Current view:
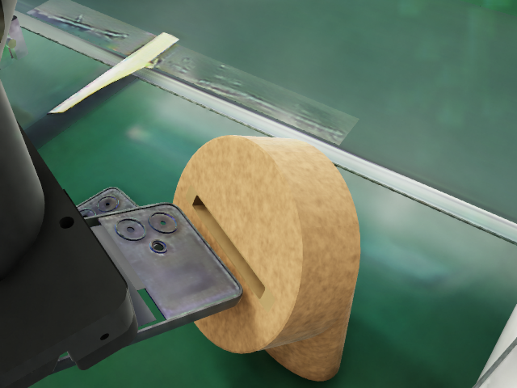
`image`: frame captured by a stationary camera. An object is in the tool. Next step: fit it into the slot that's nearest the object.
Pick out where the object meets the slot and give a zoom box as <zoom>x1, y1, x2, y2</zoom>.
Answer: <zoom>60, 120, 310, 370</zoom>
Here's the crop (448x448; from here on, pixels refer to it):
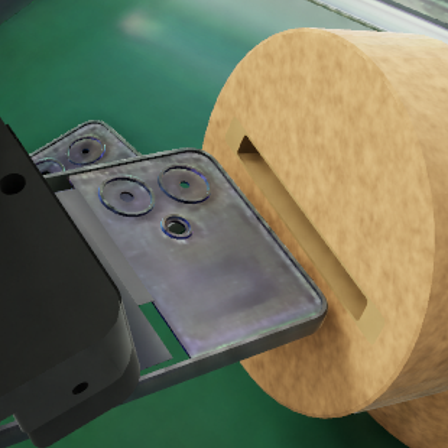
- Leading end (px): (265, 229)
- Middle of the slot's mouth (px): (297, 221)
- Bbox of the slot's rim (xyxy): [236, 133, 369, 322]
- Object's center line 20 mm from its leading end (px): (212, 245)
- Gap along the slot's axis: 6 mm
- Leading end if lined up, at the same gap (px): (281, 223)
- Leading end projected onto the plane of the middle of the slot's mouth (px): (281, 228)
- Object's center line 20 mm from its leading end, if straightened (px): (210, 235)
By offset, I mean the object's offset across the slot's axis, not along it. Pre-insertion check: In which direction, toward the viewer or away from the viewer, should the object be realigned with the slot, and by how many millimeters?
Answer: Toward the viewer, 9 mm
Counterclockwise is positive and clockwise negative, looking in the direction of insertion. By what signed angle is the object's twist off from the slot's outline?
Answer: -3°
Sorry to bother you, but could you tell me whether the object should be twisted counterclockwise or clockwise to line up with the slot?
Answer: Counterclockwise
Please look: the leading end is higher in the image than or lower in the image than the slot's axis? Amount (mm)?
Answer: 2 mm lower
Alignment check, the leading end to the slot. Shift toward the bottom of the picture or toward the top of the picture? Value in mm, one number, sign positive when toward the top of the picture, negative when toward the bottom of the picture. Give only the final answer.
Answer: 2
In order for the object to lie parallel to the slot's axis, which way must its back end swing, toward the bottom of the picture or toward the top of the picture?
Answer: Up
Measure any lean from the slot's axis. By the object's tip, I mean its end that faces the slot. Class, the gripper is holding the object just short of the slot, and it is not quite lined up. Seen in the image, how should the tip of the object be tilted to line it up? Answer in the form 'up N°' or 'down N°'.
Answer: down 9°
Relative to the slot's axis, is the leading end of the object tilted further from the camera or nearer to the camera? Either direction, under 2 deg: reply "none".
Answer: none
